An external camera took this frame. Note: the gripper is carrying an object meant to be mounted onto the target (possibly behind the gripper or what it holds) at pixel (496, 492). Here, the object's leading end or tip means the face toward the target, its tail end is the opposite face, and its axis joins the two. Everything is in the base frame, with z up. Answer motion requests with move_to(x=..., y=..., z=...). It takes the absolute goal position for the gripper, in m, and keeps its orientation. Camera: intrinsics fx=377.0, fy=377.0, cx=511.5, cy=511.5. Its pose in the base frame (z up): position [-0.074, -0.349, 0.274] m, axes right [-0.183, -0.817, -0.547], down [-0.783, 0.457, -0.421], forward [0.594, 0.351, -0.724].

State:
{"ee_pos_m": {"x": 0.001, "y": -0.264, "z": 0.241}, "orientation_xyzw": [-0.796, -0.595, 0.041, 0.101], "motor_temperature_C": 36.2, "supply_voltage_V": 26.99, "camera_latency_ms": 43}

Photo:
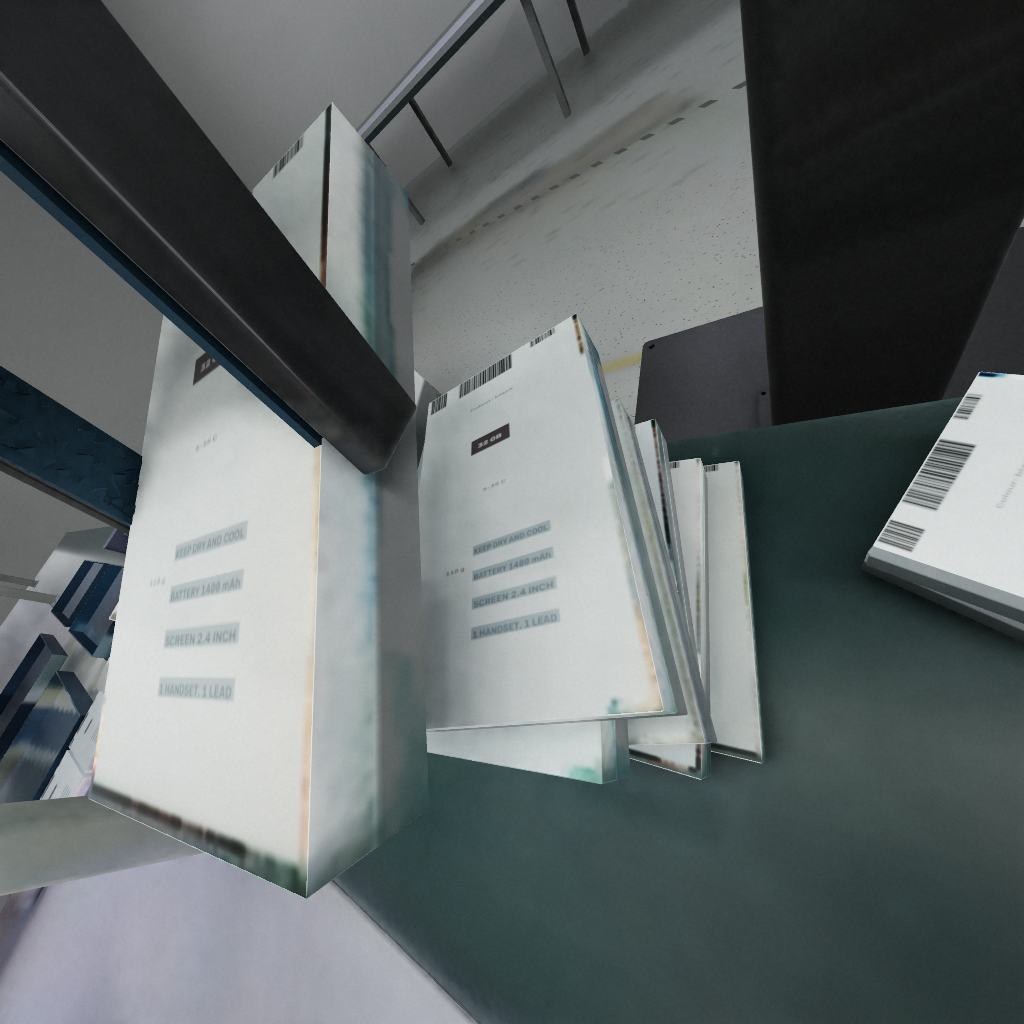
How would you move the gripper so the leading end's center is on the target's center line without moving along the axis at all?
move_to(x=0.009, y=-0.296, z=0.241)
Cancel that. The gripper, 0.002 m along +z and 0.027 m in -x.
move_to(x=-0.026, y=-0.264, z=0.243)
